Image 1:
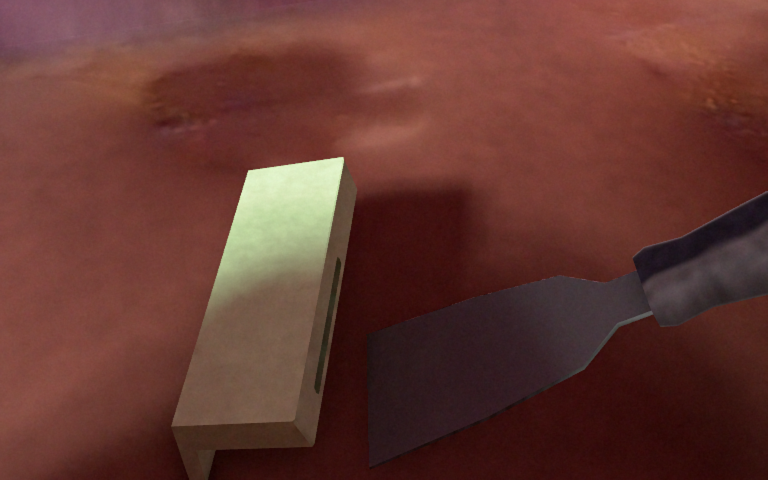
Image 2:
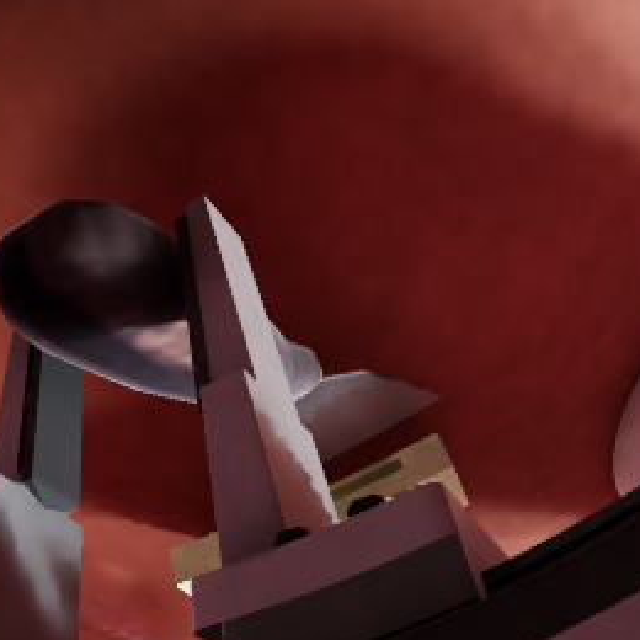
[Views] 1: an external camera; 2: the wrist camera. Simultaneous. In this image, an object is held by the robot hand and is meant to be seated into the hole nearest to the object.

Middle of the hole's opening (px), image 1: (328, 321)
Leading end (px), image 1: (368, 396)
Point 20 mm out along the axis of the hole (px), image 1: (385, 316)
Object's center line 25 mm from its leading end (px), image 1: (436, 370)
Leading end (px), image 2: (379, 431)
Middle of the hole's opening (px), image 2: (336, 494)
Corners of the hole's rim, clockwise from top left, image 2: (268, 518), (400, 457), (405, 467), (270, 528)
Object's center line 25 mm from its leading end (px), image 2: (358, 421)
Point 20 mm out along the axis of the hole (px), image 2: (320, 473)
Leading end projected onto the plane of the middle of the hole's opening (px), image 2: (388, 447)
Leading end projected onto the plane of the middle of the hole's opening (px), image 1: (326, 399)
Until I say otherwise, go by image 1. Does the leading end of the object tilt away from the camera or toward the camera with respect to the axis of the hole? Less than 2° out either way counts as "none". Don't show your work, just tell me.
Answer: Away
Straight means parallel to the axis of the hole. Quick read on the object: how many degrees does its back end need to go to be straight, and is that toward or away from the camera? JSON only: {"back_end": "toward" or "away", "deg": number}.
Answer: {"back_end": "away", "deg": 9}
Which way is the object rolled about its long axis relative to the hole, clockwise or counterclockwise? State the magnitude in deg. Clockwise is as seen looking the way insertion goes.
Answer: 1° clockwise
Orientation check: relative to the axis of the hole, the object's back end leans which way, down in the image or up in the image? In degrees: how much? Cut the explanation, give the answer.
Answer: 16° up
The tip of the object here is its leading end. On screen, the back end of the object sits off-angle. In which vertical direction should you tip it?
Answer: Down
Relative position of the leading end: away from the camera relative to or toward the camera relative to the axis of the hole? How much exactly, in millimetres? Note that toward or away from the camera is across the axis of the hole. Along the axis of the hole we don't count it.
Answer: 5.4 mm toward
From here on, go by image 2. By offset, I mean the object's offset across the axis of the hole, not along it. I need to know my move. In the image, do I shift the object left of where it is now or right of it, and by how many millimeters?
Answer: Left of it, 23.3 mm
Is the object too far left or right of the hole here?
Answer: right
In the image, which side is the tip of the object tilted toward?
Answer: Right
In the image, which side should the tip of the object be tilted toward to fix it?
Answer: Left
